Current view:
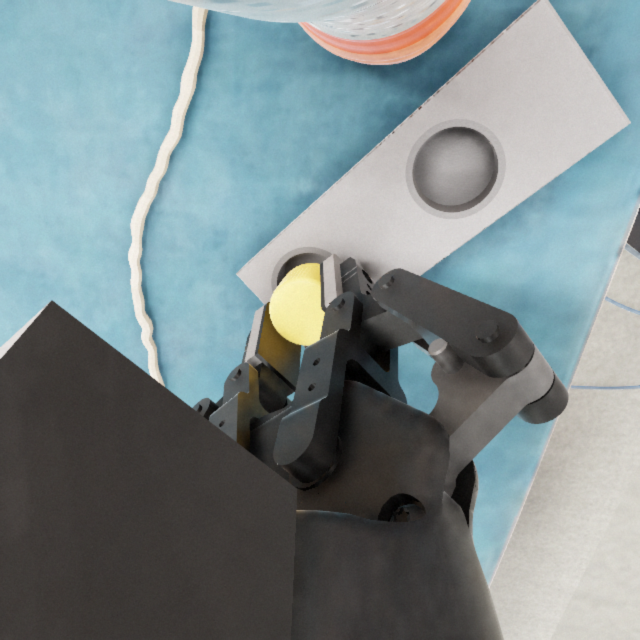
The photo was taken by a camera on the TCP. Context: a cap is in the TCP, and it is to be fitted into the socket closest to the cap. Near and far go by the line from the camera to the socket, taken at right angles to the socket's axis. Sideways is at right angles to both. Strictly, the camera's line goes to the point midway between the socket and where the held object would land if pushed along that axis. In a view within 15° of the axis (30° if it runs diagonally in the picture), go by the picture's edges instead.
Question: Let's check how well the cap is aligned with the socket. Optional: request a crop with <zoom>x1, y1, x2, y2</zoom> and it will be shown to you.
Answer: <zoom>250, 230, 380, 360</zoom>
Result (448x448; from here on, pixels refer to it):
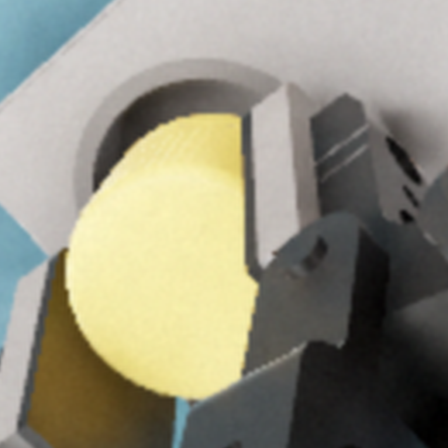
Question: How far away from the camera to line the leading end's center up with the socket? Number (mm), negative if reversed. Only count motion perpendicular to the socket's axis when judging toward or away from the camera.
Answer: -2.0
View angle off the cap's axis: 21 degrees
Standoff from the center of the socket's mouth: 3.0 mm
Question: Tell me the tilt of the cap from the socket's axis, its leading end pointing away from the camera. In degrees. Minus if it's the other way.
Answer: 4
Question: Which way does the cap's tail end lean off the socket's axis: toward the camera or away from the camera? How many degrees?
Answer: Toward, 4 degrees
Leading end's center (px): (219, 230)
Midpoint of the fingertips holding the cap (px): (207, 262)
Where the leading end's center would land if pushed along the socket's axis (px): (224, 220)
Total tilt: 4 degrees
